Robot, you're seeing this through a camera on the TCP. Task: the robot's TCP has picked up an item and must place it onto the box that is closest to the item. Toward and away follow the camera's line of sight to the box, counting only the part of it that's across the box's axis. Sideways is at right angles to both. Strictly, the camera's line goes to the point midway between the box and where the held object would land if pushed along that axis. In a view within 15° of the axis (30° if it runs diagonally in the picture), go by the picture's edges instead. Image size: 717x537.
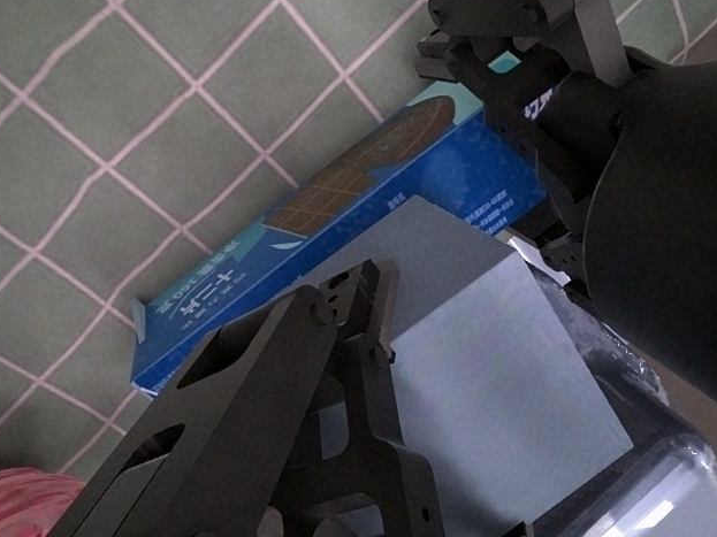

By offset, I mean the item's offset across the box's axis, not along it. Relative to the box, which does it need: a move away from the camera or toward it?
toward

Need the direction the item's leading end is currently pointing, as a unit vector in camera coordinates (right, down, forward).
[-0.22, -0.29, 0.93]

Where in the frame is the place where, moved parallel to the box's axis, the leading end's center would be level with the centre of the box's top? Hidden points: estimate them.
(376, 304)

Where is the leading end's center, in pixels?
(391, 324)

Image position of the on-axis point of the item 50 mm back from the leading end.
(440, 393)

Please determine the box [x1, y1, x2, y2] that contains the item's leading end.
[248, 187, 515, 445]

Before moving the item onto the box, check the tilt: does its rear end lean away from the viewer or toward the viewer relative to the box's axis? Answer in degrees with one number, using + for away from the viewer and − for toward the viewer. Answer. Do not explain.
-7

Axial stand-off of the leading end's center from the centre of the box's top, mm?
16.7 mm

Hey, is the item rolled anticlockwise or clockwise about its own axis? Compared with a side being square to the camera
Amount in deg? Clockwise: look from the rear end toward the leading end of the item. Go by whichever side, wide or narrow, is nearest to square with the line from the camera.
anticlockwise, 1°

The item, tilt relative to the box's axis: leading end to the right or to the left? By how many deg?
0°

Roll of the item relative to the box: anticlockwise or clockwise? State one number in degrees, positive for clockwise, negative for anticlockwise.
1

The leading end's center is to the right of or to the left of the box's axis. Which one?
left

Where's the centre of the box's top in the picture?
(389, 252)

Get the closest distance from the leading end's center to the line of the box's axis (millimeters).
22.5 mm
